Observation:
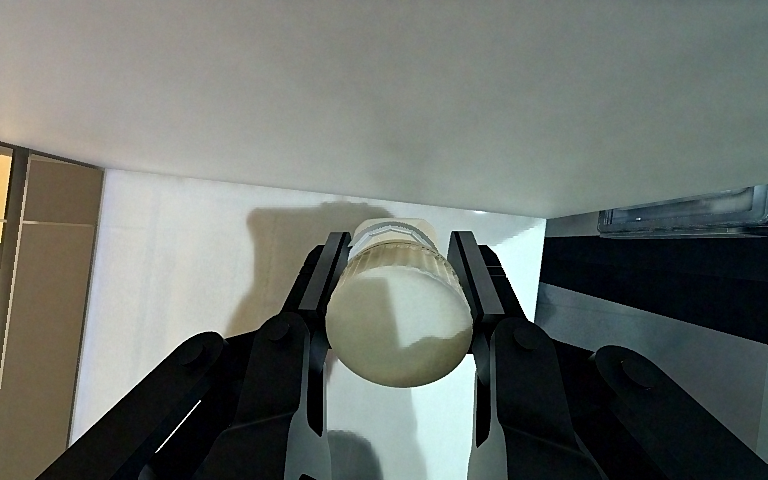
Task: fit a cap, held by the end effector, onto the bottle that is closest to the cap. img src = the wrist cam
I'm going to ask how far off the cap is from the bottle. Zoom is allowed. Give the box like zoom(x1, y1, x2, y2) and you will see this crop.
zoom(310, 170, 540, 400)
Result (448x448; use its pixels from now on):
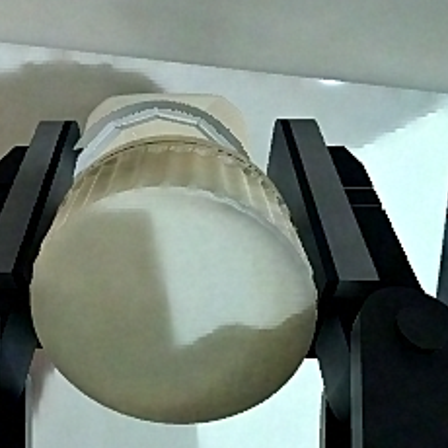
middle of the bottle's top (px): (158, 199)
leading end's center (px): (173, 245)
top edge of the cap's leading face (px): (172, 133)
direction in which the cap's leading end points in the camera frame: [0.09, -0.30, 0.95]
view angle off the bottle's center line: 8 degrees

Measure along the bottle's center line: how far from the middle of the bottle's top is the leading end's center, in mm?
Unclear from nearly end-on: roughly 0 to 11 mm. A look from the side would settle it.
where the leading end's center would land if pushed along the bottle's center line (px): (173, 236)
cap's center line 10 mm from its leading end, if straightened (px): (173, 259)

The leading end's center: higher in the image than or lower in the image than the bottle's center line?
lower

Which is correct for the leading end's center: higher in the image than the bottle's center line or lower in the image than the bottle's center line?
lower

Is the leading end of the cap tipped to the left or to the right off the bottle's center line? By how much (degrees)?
1 degree right

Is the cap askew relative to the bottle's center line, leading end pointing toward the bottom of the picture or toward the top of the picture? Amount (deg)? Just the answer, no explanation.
18 degrees up

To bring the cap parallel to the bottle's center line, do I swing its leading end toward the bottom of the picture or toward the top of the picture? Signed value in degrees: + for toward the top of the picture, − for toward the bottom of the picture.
-18
